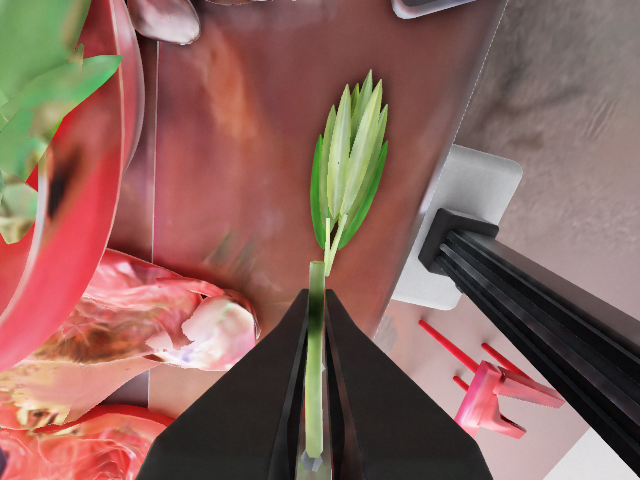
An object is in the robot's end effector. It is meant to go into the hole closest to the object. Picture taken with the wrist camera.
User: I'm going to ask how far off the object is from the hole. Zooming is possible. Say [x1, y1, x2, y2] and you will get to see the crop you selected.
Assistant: [250, 370, 360, 480]
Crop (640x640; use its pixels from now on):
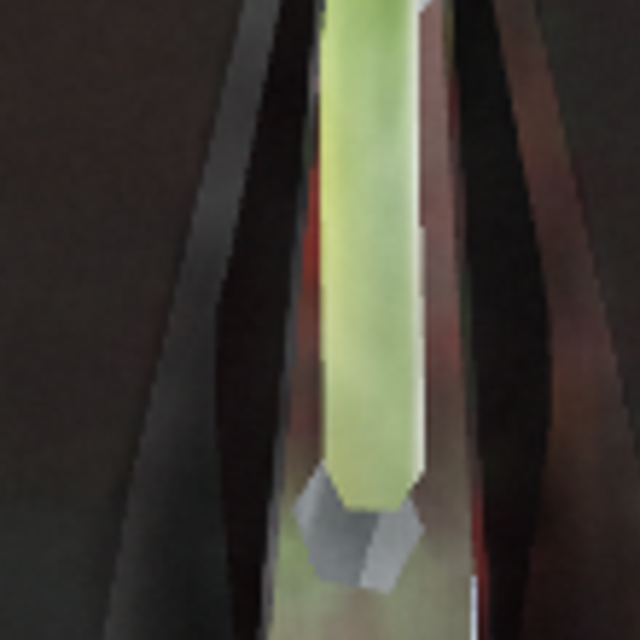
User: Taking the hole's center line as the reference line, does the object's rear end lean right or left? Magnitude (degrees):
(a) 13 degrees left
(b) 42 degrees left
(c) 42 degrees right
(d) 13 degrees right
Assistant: a
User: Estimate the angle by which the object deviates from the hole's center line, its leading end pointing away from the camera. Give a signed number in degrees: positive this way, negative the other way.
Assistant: -9
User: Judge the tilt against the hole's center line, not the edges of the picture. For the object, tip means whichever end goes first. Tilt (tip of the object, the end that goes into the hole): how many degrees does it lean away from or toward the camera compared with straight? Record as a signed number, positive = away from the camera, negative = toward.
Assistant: -9°
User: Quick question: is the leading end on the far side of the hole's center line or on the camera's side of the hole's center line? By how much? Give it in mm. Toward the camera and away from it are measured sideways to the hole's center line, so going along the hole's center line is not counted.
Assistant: far side, 0.3 mm
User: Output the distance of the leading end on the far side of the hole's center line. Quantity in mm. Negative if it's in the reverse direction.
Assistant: +0.3
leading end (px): x=374, y=468
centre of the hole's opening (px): x=357, y=518
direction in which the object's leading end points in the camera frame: [-0.02, 0.99, 0.16]
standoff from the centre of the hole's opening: 6.1 mm
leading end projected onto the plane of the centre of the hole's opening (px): x=360, y=516
